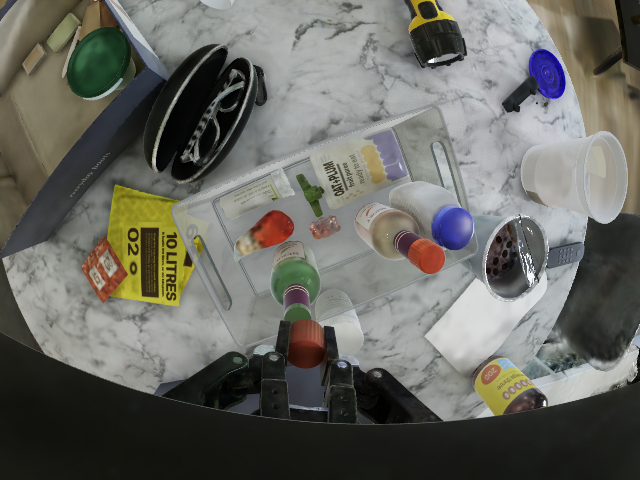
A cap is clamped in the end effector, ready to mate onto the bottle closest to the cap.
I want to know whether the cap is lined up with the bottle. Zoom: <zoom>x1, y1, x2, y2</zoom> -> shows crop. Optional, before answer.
<zoom>240, 260, 360, 380</zoom>
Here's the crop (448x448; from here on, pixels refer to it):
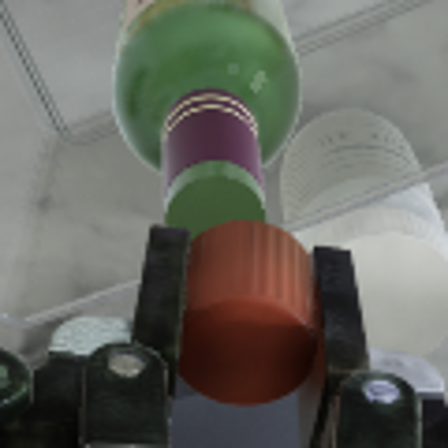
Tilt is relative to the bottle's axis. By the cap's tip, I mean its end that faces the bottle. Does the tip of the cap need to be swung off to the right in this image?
No.
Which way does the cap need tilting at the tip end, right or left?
Left
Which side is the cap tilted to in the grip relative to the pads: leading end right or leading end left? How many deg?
Right, 0.2°
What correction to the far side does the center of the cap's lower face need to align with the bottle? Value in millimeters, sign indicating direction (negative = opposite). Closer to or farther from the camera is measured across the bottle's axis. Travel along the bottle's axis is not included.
6
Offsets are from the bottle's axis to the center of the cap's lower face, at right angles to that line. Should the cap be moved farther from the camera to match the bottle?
Yes
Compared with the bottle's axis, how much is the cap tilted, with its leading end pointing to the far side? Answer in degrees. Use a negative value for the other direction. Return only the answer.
-6.7
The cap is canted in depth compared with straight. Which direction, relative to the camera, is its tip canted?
Toward the camera
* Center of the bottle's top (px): (215, 221)
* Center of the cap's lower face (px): (245, 275)
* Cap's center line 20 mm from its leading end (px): (243, 348)
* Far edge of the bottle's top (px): (220, 265)
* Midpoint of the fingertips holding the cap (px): (242, 283)
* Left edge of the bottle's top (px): (164, 225)
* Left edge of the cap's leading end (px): (176, 278)
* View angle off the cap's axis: 36.4°
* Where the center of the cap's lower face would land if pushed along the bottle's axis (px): (235, 191)
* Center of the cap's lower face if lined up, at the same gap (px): (222, 309)
